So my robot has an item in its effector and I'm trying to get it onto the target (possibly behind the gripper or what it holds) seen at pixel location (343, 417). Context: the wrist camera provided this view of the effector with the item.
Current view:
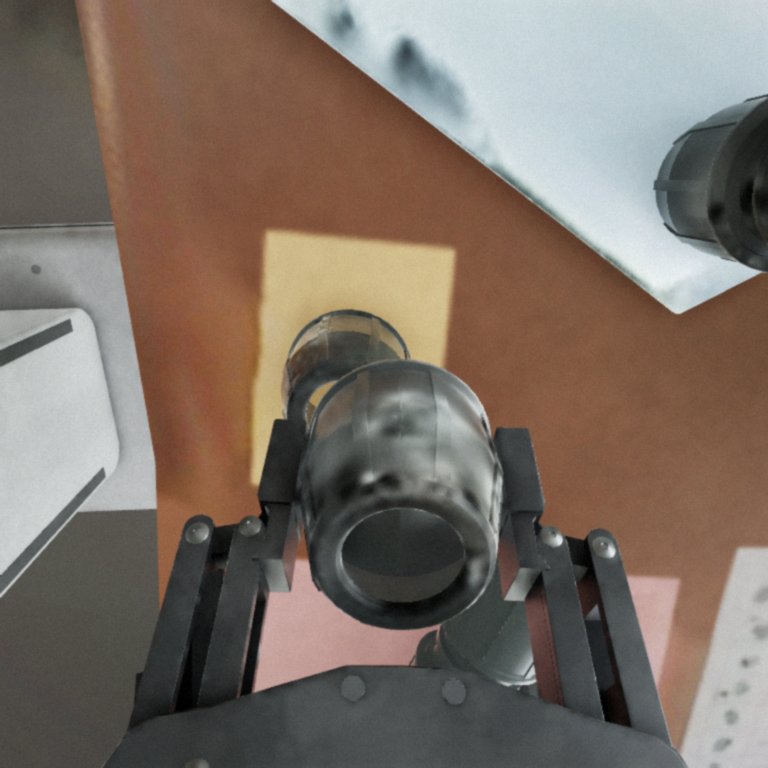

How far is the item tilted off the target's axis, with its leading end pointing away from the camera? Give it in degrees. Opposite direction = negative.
-3
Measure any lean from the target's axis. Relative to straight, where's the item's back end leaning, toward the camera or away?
It's leaning away from the camera.
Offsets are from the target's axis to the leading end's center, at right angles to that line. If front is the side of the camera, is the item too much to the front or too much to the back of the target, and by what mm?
Too much to the front, 3.2 mm.
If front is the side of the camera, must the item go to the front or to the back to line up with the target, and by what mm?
To the back, 3.2 mm.
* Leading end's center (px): (399, 443)
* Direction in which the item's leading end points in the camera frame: [0.01, -0.38, 0.92]
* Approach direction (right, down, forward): [-0.02, -0.34, 0.94]
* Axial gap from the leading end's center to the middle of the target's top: 23.6 mm
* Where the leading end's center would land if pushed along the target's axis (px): (395, 408)
